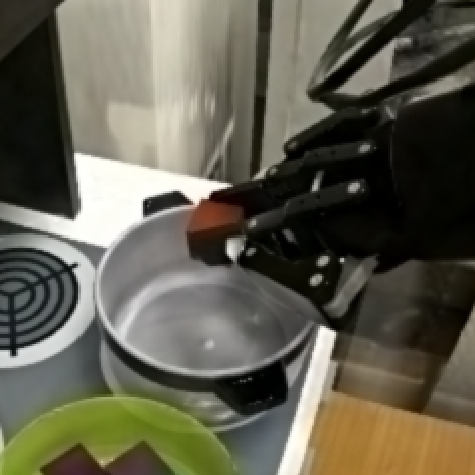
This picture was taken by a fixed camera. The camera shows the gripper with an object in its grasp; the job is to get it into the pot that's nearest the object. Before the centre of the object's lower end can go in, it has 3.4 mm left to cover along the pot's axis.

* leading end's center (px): (218, 246)
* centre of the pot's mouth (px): (207, 280)
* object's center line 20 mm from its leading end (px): (215, 224)
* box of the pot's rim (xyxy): [98, 206, 316, 370]
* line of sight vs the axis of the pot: 42 deg
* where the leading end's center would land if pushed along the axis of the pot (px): (217, 250)
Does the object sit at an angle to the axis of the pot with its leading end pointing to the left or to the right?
right
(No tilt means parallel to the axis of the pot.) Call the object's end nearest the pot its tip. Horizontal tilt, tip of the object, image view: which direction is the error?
Right
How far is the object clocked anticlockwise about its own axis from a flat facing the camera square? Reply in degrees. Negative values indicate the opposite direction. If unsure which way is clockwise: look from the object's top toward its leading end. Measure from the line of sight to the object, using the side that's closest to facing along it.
-24
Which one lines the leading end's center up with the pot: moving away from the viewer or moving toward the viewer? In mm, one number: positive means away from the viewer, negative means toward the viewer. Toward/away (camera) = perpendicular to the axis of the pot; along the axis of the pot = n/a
-22.6
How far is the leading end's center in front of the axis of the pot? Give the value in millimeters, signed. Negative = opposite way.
-22.6
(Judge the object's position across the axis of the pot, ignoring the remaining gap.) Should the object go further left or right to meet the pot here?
left
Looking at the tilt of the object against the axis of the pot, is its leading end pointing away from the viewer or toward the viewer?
away
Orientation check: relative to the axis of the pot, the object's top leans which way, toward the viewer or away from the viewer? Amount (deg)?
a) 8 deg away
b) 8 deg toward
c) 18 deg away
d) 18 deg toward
b
